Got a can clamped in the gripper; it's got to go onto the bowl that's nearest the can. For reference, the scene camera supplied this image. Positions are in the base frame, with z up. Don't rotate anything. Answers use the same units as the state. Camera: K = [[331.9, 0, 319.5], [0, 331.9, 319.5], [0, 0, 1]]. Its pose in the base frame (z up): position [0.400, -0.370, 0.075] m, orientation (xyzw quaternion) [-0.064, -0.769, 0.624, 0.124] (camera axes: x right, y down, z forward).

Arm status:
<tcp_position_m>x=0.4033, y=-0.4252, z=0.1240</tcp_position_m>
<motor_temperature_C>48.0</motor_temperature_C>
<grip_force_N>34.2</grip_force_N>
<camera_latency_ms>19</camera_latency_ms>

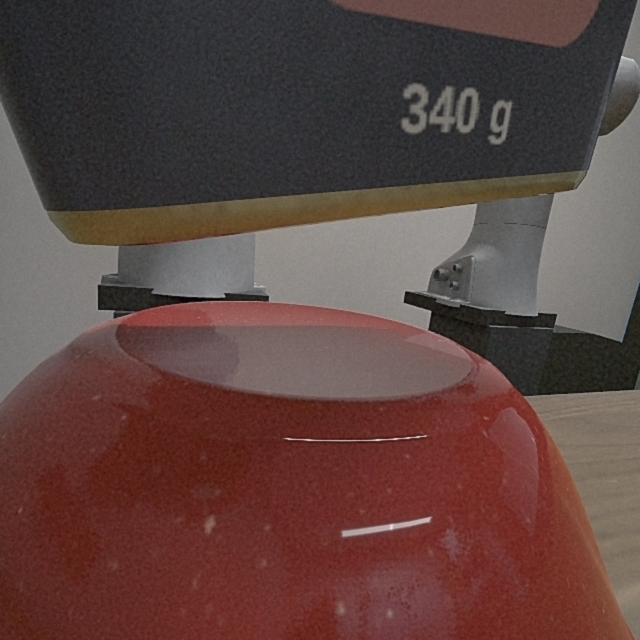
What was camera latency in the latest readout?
19 ms
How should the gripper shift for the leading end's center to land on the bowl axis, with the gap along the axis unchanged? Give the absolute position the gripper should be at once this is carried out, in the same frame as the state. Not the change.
x=0.4065, y=-0.4405, z=0.1240
